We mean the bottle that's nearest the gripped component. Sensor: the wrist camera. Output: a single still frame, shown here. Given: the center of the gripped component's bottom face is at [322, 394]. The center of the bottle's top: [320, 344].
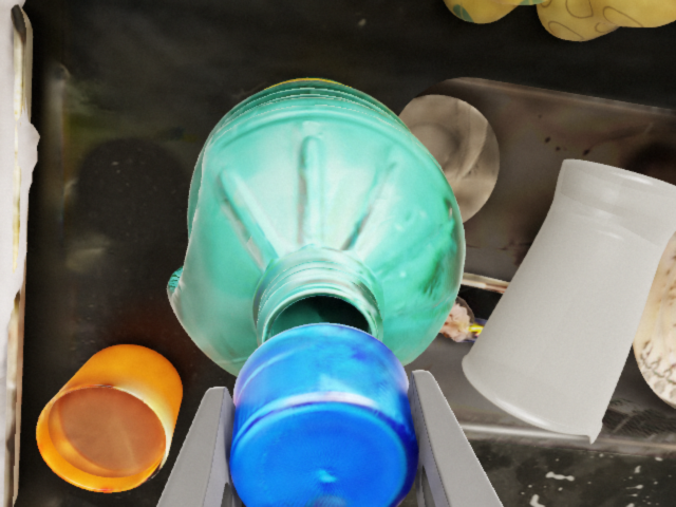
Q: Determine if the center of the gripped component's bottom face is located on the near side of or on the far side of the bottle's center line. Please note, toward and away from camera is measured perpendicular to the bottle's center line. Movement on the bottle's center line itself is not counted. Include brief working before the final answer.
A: Leading end at [322, 394], bottle at [320, 344]
Gap along the axis ≈ 17.3 mm
Pushed straight on, it lands at [319, 352]
Its miss has a component of 7.1 px to the far side
Scale that way ≈ 3.83 px/mm
Offset = 7.1 / 3.83 = 1.9 mm
Final answer: Far side
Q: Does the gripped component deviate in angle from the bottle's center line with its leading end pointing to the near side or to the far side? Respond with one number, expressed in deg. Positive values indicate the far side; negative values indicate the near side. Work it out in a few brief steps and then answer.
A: If it were straight, the gripped component would be seen about 34° from end-on
It's seen about 39° from end-on
Its rear end leans 39 - 34 = 5° to the far side, so its leading end points to the near side
Final answer: -5
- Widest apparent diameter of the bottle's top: 118 px
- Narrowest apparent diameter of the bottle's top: 104 px
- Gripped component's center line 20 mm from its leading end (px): [325, 472]
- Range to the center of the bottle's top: 12.5 cm
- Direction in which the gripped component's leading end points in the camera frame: [-0.06, -0.42, 0.91]
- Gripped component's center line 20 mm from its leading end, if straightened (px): [325, 463]
